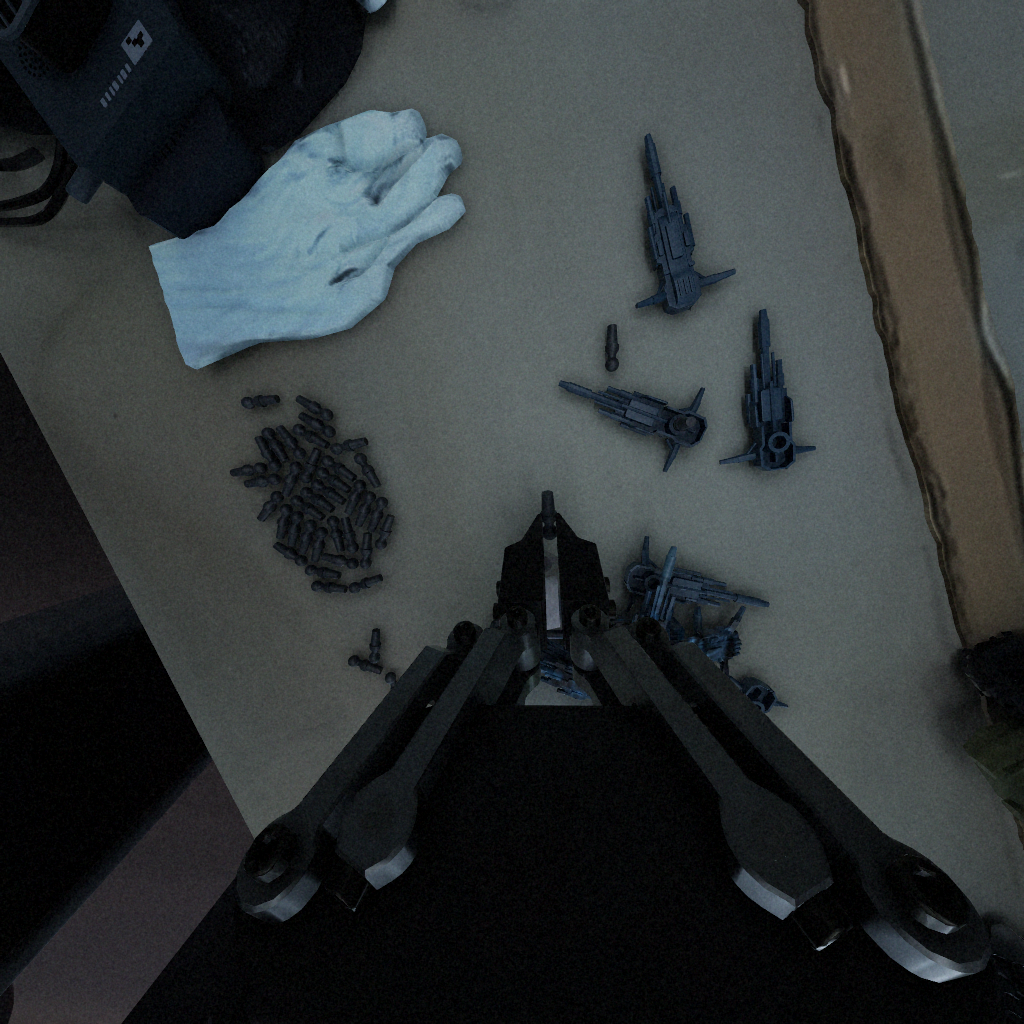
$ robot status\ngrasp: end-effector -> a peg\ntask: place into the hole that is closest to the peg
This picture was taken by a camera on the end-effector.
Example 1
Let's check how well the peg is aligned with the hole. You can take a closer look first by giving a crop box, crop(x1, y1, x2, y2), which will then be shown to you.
crop(510, 470, 630, 590)
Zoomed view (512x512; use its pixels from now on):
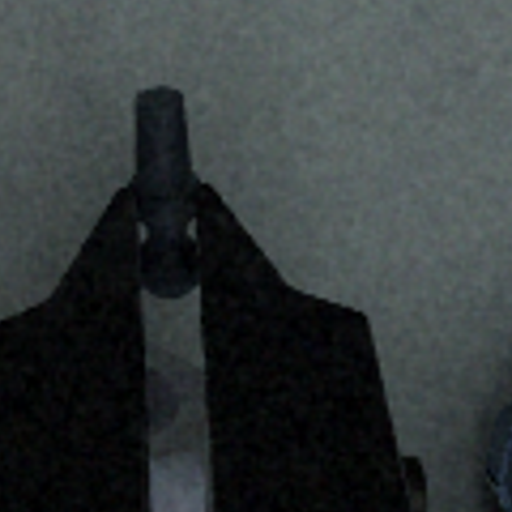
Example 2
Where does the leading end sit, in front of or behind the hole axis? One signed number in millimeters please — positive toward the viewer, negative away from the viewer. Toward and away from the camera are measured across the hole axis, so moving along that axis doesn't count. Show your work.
Leading end at (171, 293), hole at (121, 402)
Gap along the axis ≈ 11.5 mm
Pushed straight in, it lands at (176, 380)
Its miss has a component of 18.1 px away from the viewer
Scale that way ≈ 5.89 px/mm
Offset = 18.1 / 5.89 = 3.1 mm
Final answer: -3.1
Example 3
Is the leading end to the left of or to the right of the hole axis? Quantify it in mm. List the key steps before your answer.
Leading end at (171, 293), hole at (121, 402)
Gap along the axis ≈ 11.5 mm
Pushed straight in, it lands at (176, 380)
Its miss has a component of 57.3 px to the right
Scale that way ≈ 9.3 px/mm
Offset = 57.3 / 9.3 = 6.2 mm
Final answer: right, 6.2 mm
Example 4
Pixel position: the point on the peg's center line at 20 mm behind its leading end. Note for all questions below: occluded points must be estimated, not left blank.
(160, 125)
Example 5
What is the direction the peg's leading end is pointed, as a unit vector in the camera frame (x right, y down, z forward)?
[0.11, 0.87, 0.49]
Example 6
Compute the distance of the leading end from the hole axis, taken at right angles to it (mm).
6.9 mm
